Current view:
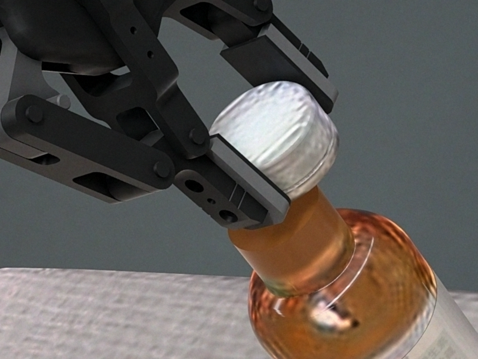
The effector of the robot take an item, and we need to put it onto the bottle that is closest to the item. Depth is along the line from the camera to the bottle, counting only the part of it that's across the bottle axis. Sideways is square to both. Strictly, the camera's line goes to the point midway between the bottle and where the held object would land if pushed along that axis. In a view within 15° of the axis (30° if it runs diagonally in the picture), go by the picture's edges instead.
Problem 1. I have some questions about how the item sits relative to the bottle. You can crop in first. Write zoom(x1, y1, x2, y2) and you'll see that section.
zoom(150, 80, 420, 350)
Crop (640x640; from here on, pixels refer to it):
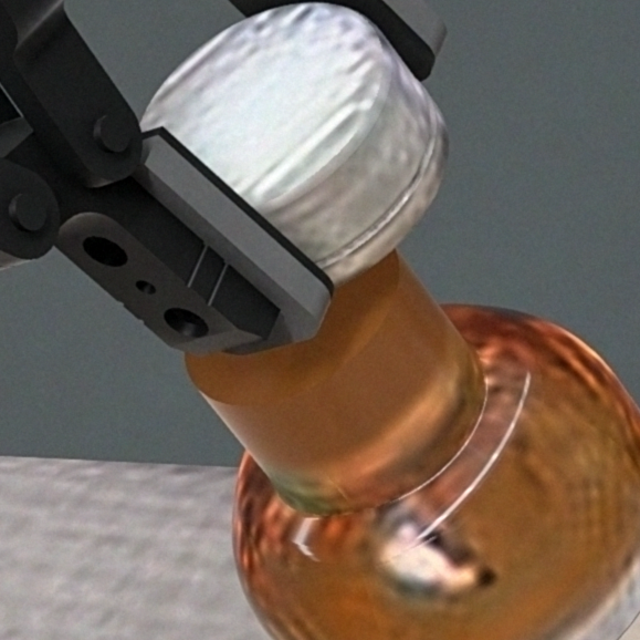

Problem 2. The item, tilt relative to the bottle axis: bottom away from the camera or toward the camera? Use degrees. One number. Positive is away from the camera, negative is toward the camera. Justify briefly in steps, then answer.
If it were straight, the item would be seen about 53° from end-on
It's seen about 52° from end-on
Its tail end leans 53 - 52 = 1° toward the camera, so its bottom points away from the camera
Answer: 1

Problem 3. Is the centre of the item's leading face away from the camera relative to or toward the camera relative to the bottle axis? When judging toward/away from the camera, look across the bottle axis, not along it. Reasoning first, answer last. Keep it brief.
Bottom at (318, 191), bottle at (291, 310)
Gap along the axis ≈ 8.7 mm
Pushed straight on, it lands at (347, 232)
Its miss has a component of 29.9 px away from the camera
Scale that way ≈ 4.38 px/mm
Offset = 29.9 / 4.38 = 6.8 mm
Answer: Away
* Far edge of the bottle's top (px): (248, 249)
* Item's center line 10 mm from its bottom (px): (285, 145)
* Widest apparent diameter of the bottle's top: 244 px
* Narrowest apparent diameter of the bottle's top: 149 px
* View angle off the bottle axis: 52 degrees
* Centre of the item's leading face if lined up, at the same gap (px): (261, 270)
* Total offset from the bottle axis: 14.5 mm
